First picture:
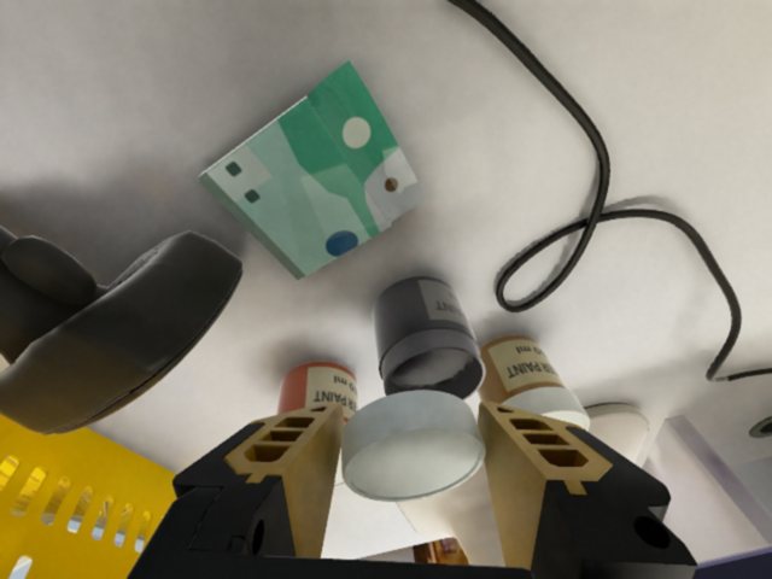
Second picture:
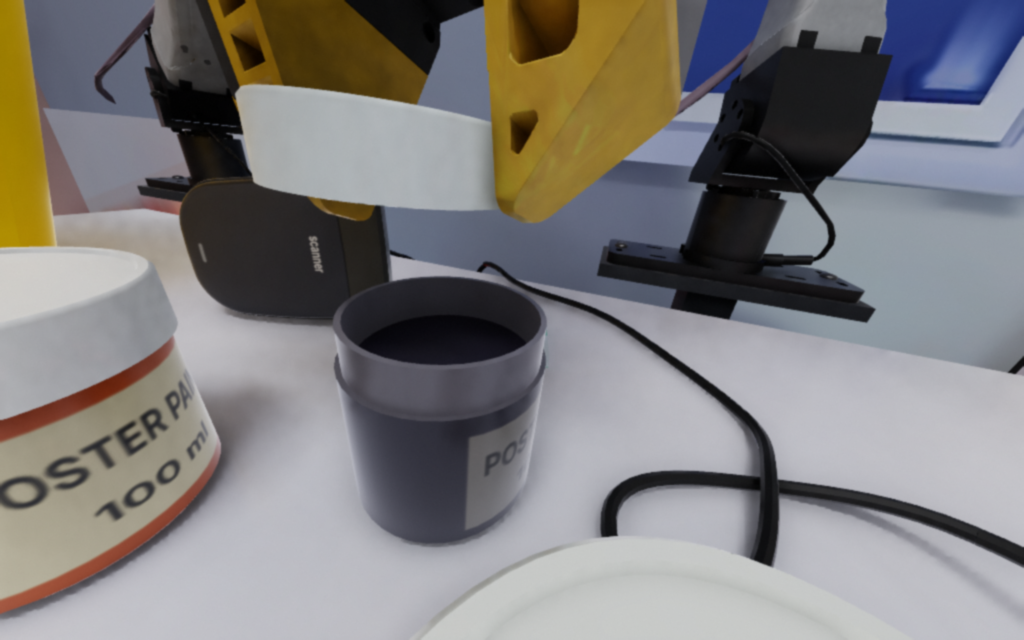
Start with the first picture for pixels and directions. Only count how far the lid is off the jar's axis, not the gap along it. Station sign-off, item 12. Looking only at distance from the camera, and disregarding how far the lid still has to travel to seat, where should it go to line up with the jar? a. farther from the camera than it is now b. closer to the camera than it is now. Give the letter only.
a
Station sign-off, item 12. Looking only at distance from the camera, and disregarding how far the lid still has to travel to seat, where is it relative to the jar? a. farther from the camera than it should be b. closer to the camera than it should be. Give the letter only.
b
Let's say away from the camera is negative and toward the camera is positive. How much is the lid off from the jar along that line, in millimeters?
+5.5 mm
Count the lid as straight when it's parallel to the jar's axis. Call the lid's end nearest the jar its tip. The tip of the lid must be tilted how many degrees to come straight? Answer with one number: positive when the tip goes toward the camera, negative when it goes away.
+2°
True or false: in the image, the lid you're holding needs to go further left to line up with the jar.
False
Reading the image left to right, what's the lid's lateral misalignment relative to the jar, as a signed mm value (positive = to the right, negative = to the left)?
-16.2 mm
